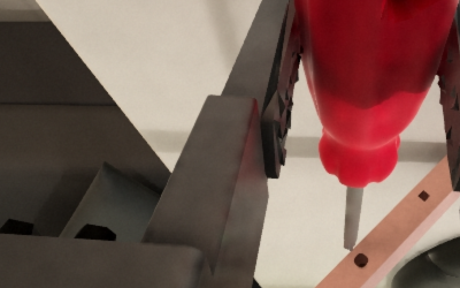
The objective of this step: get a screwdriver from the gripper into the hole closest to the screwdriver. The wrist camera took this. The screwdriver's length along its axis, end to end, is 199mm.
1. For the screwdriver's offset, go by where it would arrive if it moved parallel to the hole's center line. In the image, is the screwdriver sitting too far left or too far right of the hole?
Left
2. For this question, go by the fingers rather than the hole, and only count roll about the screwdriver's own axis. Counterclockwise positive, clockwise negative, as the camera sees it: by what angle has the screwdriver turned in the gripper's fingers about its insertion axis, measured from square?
-22°
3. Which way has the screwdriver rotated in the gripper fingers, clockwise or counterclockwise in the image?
Clockwise
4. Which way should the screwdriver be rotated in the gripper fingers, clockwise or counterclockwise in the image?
Counterclockwise
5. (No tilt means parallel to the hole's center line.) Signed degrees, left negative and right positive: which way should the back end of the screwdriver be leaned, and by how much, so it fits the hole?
-6°
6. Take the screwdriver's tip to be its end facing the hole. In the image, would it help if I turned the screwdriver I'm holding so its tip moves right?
Yes
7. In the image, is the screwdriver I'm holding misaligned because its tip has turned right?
No
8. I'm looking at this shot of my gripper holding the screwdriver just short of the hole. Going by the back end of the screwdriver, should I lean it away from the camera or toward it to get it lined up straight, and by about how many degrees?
Away from the camera, 3°
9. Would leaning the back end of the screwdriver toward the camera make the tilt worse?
Yes
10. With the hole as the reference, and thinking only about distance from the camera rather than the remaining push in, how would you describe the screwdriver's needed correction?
Closer to the camera
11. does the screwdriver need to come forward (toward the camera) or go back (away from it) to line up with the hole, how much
forward, 4.3 mm
